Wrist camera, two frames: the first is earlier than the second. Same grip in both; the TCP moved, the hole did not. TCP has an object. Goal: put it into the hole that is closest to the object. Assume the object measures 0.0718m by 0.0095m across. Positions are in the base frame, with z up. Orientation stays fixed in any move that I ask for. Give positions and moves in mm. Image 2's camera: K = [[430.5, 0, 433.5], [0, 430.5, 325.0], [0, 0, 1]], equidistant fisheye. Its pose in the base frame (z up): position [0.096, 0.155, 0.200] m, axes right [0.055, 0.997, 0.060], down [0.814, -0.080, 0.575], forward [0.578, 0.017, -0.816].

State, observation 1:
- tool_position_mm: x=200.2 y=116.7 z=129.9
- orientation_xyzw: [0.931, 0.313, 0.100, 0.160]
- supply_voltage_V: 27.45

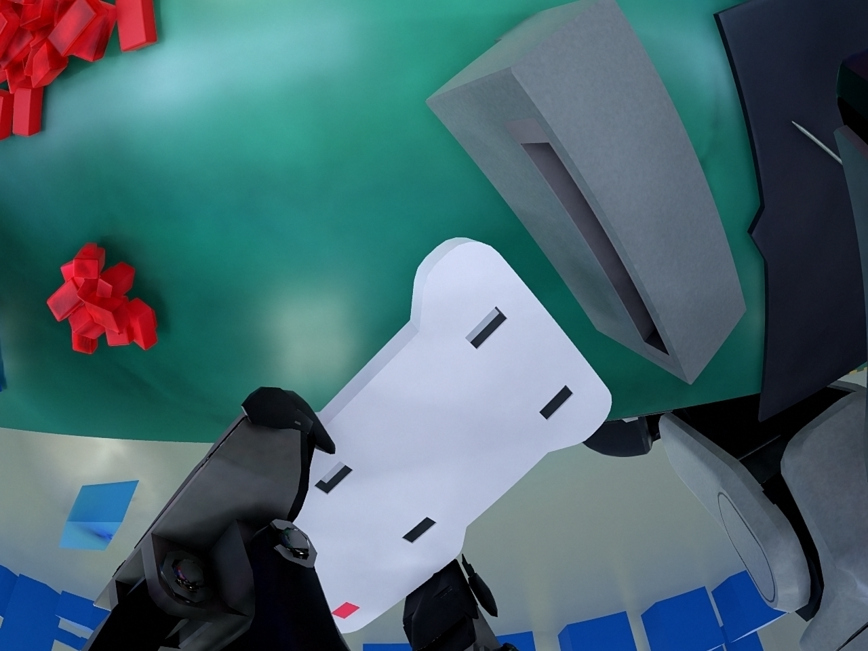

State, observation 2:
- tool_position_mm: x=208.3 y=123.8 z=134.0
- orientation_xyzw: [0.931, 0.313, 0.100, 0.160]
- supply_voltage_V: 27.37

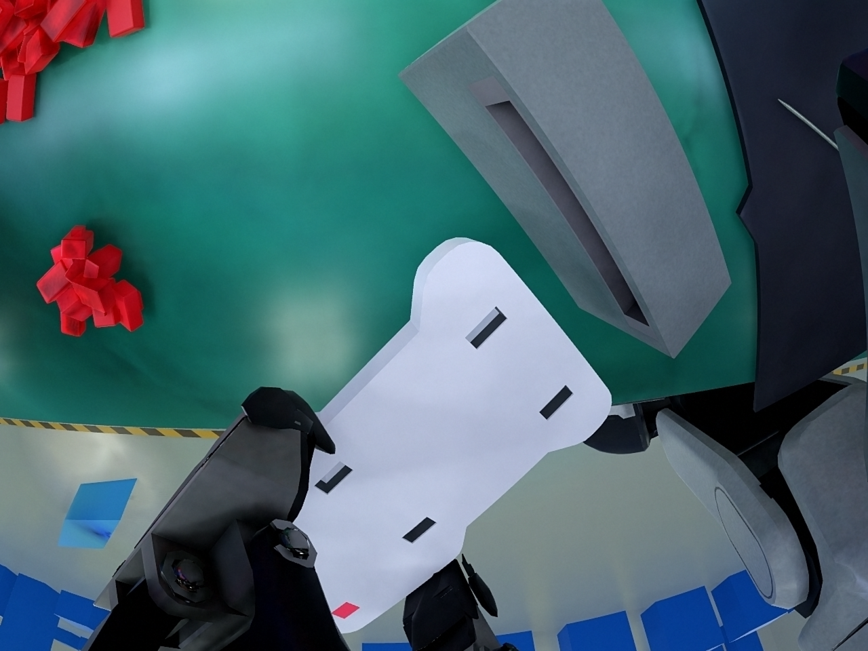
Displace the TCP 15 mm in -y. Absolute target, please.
x=208.3 y=108.8 z=134.0
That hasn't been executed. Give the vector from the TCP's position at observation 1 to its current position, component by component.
x=8.1 y=7.1 z=4.1
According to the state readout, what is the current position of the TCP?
x=208.3 y=123.8 z=134.0
